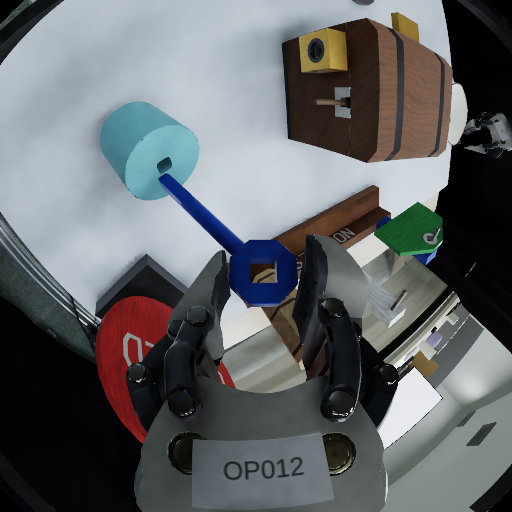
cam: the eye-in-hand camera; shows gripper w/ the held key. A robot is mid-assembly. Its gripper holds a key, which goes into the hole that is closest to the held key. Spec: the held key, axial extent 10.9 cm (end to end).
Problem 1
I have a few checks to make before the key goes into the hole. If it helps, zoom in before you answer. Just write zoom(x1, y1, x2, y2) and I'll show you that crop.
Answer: zoom(110, 120, 210, 220)
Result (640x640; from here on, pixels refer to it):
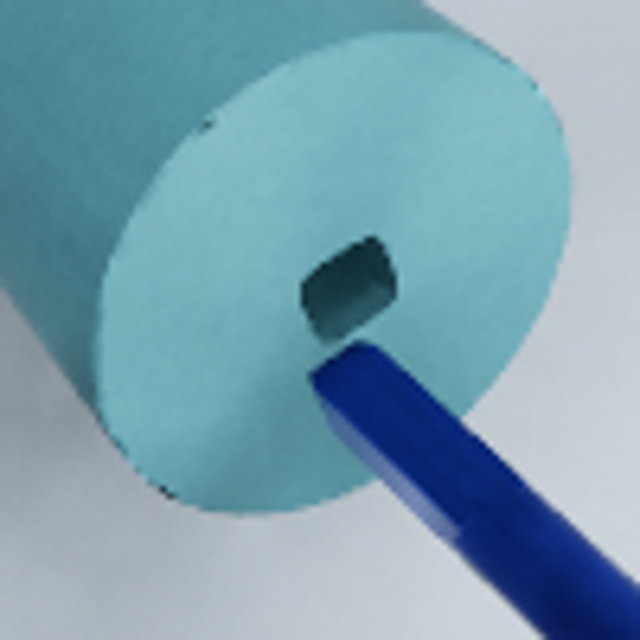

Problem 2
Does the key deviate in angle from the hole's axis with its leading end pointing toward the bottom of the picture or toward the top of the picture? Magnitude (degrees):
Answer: Down, 2°

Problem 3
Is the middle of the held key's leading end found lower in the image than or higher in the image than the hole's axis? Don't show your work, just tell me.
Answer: Lower

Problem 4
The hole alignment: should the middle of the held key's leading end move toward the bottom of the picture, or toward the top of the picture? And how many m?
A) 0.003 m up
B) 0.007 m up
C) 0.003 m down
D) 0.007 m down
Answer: B

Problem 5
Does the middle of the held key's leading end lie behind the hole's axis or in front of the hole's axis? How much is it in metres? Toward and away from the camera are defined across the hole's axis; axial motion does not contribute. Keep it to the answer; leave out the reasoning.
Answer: 0.000 m

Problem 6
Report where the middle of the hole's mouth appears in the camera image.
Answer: (349, 290)

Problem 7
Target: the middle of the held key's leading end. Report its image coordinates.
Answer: (338, 374)

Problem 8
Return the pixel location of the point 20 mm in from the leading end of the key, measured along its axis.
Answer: (443, 473)

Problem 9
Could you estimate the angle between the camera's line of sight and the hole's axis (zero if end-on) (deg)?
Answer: 43°

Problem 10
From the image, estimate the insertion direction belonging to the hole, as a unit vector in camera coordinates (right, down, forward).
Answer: [-0.69, -0.67, 0.27]

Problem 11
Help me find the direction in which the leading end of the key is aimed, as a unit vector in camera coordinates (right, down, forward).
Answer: [-0.71, -0.65, 0.26]

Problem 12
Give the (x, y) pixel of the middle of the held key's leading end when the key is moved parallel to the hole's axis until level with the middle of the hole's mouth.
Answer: (301, 335)

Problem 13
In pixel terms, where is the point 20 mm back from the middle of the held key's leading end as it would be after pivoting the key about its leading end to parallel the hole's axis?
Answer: (437, 476)
